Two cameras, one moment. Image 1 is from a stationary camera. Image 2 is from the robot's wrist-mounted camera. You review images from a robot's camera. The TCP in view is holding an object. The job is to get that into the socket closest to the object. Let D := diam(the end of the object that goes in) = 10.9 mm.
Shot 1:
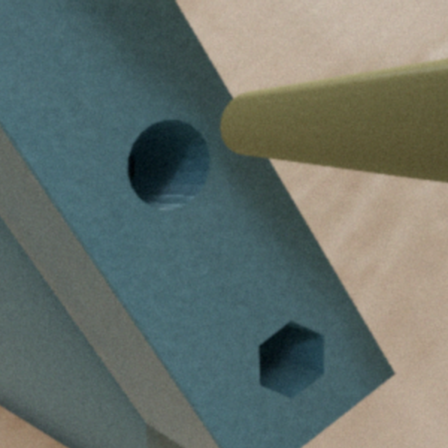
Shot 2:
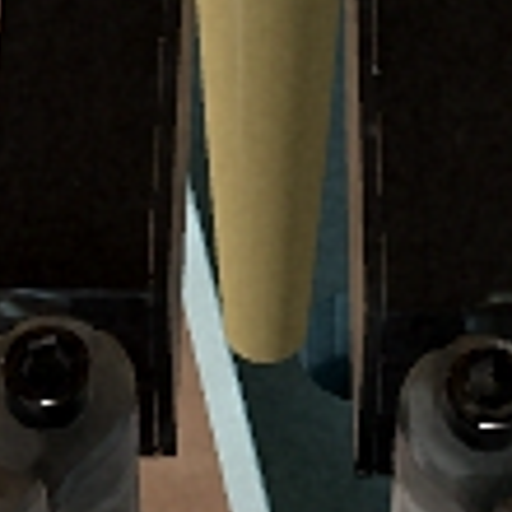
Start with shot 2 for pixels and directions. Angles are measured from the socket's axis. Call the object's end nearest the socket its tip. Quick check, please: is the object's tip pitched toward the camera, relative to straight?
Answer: Yes
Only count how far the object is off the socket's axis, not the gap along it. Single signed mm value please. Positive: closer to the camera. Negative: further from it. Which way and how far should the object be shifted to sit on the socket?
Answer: -1.9
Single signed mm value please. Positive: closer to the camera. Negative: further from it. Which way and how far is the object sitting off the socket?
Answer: 1.9
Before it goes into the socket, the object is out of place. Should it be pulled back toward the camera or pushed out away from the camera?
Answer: Pushed out
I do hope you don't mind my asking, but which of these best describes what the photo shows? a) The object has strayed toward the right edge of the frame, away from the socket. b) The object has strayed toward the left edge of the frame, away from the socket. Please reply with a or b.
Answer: b
